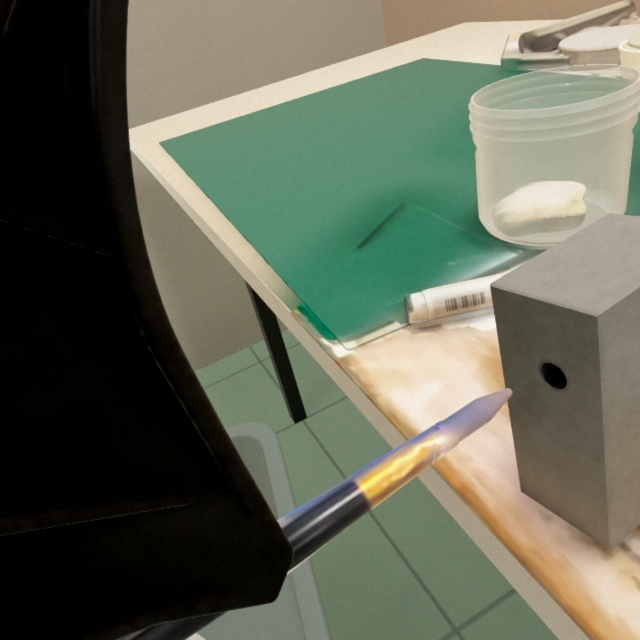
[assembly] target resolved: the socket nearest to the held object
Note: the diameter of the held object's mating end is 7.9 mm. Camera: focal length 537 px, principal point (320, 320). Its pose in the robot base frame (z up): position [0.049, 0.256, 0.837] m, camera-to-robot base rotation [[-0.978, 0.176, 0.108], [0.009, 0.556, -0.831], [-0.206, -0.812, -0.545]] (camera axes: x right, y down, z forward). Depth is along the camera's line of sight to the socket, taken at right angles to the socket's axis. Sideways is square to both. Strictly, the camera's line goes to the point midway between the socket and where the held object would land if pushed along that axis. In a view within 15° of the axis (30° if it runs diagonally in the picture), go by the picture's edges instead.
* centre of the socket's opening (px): (553, 376)
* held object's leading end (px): (509, 391)
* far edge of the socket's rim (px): (545, 381)
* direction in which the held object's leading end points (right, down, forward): [0.83, -0.44, 0.33]
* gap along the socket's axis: 16.5 mm
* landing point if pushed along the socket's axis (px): (551, 362)
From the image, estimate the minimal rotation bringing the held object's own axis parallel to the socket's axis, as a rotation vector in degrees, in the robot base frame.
[0, 0, 1]
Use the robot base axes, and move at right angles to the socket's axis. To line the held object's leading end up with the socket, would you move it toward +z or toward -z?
-z
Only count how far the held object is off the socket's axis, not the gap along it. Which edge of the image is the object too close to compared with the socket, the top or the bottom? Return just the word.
top
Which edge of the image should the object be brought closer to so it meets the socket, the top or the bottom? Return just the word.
bottom
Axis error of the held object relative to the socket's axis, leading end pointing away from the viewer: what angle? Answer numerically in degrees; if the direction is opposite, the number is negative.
-1
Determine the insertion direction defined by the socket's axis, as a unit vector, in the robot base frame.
[-0.85, -0.53, 0.00]
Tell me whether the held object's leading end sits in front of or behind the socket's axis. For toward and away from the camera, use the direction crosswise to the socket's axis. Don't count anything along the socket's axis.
in front
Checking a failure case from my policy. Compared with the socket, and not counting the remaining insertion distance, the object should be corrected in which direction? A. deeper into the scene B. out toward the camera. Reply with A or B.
A
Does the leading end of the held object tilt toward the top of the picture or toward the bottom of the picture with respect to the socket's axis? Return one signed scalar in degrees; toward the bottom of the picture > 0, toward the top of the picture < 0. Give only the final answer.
1
